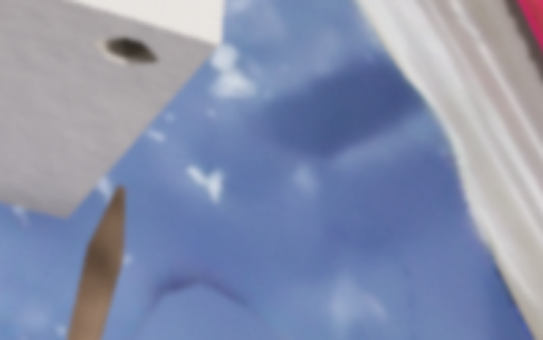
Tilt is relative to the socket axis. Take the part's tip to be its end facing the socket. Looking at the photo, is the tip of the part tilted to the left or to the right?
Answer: To the right.
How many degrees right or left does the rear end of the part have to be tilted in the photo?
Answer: 7° right.
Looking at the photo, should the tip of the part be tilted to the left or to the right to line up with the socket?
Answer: To the left.
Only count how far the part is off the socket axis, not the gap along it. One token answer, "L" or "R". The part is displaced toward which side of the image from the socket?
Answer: R
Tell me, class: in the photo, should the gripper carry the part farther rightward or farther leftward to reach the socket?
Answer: It should carry it farther leftward.
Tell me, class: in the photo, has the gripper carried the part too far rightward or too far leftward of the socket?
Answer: It has carried it too far rightward.
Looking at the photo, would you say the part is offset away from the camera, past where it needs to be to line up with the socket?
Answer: Yes
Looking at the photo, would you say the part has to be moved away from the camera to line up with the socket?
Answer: No
